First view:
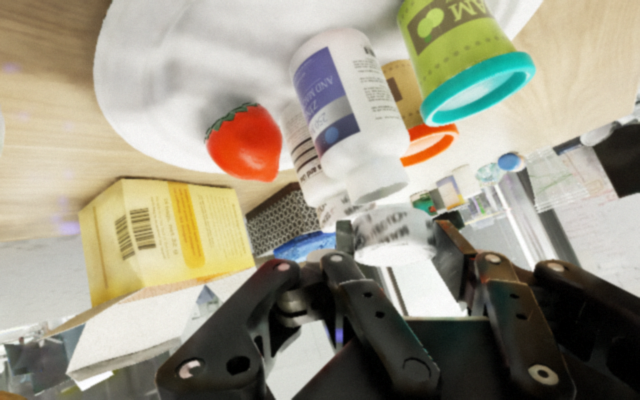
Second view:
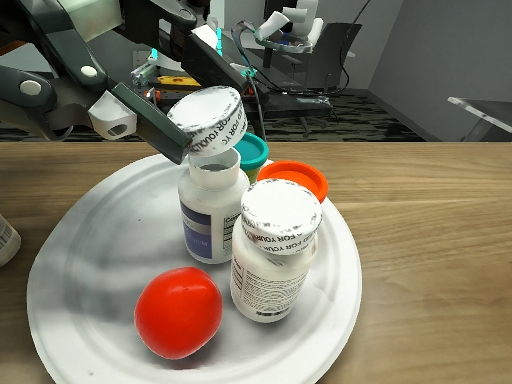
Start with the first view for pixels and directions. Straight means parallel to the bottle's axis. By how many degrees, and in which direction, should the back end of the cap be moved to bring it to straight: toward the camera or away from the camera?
16°, away from the camera
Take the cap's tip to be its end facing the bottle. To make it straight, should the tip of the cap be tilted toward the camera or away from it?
The tip should be tilted 16° toward the camera.
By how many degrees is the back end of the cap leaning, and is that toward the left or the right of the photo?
14°, toward the left.
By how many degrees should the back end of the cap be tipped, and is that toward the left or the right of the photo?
14°, toward the right.
